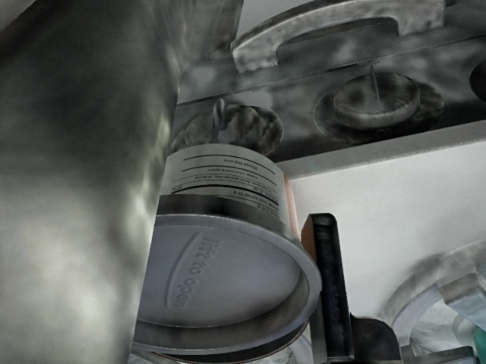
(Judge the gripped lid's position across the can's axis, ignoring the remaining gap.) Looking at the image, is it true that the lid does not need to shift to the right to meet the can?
No

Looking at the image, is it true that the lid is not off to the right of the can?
Yes

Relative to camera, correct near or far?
Far

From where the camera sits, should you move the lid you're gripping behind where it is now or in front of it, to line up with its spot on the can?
Behind

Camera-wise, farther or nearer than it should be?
Nearer

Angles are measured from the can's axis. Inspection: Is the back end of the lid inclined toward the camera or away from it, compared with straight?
The back end is inclined 5° away from the camera.
